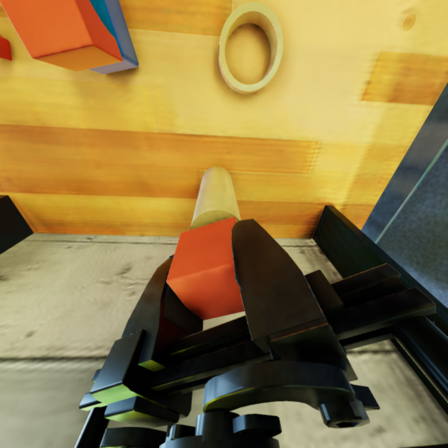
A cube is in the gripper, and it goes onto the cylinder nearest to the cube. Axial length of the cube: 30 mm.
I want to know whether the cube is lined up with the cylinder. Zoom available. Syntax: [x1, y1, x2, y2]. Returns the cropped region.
[160, 180, 290, 310]
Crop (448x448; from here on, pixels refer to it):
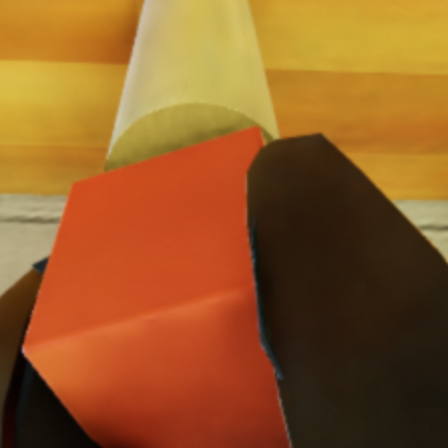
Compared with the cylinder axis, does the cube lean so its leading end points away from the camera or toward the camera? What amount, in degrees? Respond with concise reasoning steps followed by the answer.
If it were straight, the cube would be seen about 40° from end-on
It's seen about 39° from end-on
Its tail end leans 40 - 39 = 1° toward the camera, so its leading end points away from the camera
So: away, 1°
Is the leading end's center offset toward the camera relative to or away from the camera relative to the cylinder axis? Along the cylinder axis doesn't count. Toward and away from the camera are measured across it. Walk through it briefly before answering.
Leading end at (197, 227), cylinder at (196, 183)
Gap along the axis ≈ 4.7 mm
Pushed straight on, it lands at (197, 209)
Its miss has a component of 25.5 px away from the camera
Scale that way ≈ 4.99 px/mm
Offset = 25.5 / 4.99 = 5.1 mm
So: away
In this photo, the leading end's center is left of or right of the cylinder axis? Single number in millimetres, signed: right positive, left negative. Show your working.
Leading end at (197, 227), cylinder at (196, 183)
Gap along the axis ≈ 4.7 mm
Pushed straight on, it lands at (197, 209)
Its miss has a component of 1.0 px right
Scale that way ≈ 6.18 px/mm
Offset = 1.0 / 6.18 = 0.2 mm
So: 0.2
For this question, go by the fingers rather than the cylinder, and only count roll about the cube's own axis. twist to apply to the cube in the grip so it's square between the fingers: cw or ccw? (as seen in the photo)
ccw
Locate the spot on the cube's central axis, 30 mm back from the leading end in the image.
(196, 396)
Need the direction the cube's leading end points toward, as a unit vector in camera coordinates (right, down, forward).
[-0.03, -0.53, 0.85]
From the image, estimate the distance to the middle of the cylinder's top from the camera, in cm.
9.3 cm
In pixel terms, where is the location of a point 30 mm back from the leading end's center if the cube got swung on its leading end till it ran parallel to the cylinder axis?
(197, 398)
